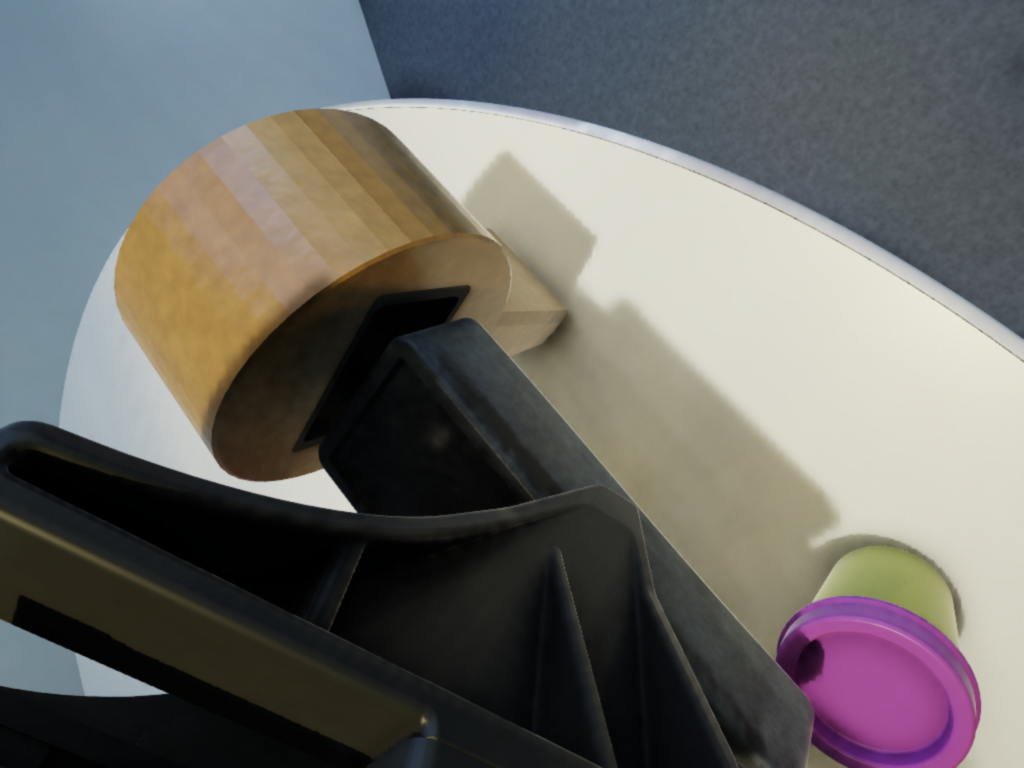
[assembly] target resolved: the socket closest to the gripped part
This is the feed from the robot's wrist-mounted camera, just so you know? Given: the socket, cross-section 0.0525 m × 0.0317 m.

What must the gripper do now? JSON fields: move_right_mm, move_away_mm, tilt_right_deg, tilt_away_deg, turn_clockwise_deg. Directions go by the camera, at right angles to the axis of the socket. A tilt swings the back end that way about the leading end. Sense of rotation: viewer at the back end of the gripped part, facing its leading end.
{"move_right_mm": 0.1, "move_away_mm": 8.3, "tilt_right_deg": -1, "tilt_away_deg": -5, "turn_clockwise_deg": 0}
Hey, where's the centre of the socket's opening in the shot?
(381, 370)
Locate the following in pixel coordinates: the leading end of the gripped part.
(389, 381)
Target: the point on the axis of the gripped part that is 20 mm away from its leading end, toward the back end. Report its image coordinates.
(437, 438)
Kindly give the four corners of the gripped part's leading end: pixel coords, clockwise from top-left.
(392, 331), (467, 312), (387, 418), (312, 450)
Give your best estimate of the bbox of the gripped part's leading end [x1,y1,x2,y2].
[312, 312, 467, 450]
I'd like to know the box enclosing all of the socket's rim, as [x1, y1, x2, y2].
[301, 295, 462, 443]
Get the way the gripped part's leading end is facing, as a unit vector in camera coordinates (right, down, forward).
[-0.65, -0.74, 0.19]
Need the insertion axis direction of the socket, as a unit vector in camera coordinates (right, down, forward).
[-0.63, -0.72, 0.28]
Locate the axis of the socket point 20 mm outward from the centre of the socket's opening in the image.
(423, 422)
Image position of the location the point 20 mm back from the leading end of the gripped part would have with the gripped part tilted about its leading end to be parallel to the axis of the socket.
(435, 437)
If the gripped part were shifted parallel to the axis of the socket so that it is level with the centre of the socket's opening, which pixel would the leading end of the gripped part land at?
(372, 360)
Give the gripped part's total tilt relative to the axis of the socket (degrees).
5
